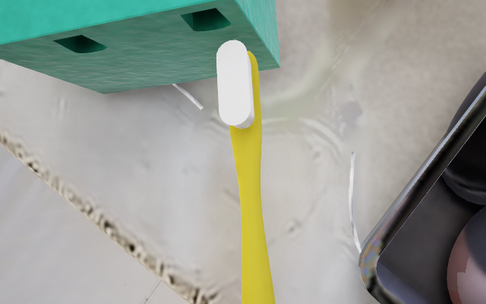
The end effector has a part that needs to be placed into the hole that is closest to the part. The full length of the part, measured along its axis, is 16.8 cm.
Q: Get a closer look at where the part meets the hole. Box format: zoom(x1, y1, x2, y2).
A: zoom(110, 10, 310, 210)
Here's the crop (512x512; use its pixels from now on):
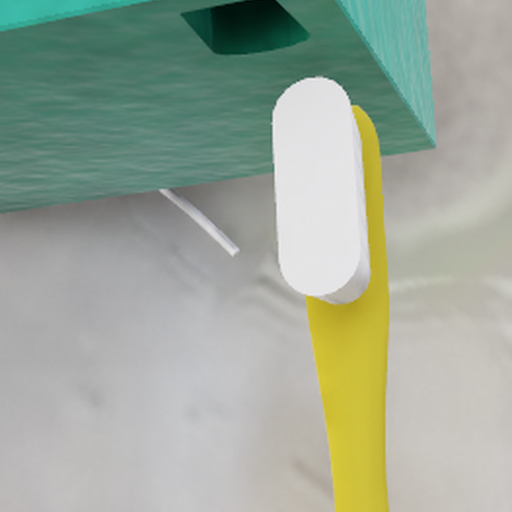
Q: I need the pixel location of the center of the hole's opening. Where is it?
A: (247, 29)
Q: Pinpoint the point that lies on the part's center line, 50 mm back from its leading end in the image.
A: (346, 458)
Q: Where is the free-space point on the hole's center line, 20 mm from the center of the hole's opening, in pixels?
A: (256, 174)
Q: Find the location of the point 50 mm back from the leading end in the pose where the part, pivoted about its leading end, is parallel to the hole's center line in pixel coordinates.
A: (348, 461)
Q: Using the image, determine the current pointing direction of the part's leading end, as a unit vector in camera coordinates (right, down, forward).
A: [-0.06, -0.98, 0.21]
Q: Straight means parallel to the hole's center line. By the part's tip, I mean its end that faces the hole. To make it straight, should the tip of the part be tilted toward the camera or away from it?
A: The tip should be tilted 7° toward the camera.
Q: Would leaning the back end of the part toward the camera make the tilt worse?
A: Yes
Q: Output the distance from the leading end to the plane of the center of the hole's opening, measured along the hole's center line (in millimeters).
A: 9 mm
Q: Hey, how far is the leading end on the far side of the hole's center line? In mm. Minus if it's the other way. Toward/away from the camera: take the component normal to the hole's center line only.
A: +3
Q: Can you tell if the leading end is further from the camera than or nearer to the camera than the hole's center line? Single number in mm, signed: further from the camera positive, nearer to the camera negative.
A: +3
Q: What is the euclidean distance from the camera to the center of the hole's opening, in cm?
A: 14.2 cm
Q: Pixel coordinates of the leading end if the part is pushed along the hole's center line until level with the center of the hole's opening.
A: (320, 35)
